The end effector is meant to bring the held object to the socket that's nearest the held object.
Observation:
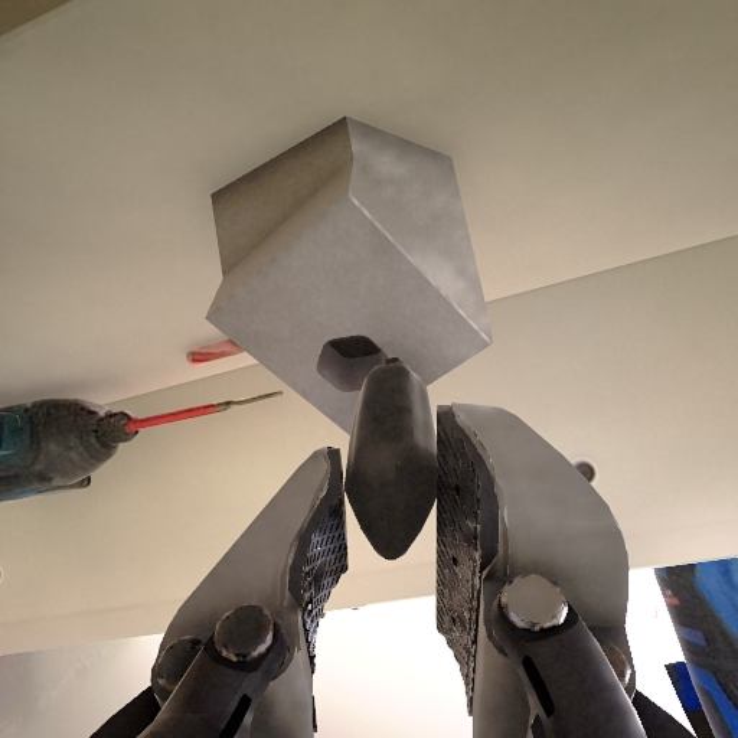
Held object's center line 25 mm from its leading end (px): (392, 433)
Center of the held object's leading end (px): (393, 365)
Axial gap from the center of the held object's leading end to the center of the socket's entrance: 4.3 mm
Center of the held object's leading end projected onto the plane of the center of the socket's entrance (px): (393, 355)
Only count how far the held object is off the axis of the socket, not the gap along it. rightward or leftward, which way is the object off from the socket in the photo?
rightward
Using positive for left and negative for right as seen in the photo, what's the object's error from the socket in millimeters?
-10.4 mm
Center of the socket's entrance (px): (352, 364)
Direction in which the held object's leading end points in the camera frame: [0.04, -0.60, 0.80]
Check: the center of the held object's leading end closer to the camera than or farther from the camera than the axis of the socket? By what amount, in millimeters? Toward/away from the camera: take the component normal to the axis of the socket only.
3.7 mm closer
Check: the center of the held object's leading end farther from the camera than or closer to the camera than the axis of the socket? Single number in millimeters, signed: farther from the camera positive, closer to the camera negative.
-3.7
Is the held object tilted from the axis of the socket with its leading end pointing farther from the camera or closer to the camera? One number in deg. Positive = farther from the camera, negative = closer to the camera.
+1
